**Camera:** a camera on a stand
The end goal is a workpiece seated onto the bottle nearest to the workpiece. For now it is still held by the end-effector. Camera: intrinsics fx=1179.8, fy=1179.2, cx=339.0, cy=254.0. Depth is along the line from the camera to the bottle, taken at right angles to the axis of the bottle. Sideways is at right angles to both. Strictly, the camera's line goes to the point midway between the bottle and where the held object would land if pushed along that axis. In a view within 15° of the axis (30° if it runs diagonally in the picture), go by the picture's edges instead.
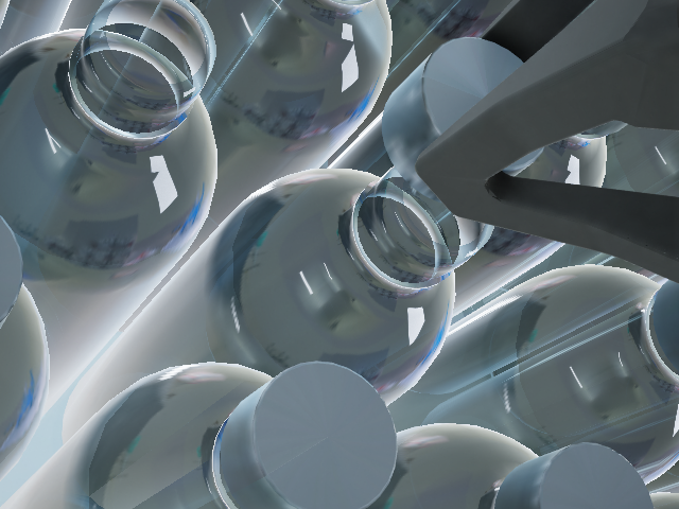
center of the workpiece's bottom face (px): [444, 140]
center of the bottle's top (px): [445, 201]
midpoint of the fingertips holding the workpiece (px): [464, 126]
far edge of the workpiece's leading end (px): [485, 107]
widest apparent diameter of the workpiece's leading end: 141 px
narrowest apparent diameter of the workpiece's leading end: 108 px
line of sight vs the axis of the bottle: 39 degrees
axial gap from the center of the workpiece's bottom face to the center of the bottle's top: 12.3 mm
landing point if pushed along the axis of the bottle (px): [415, 166]

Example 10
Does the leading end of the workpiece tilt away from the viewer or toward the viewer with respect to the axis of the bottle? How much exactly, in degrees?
0 degrees

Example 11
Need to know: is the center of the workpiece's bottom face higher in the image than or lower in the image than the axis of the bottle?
higher
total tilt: 0 degrees
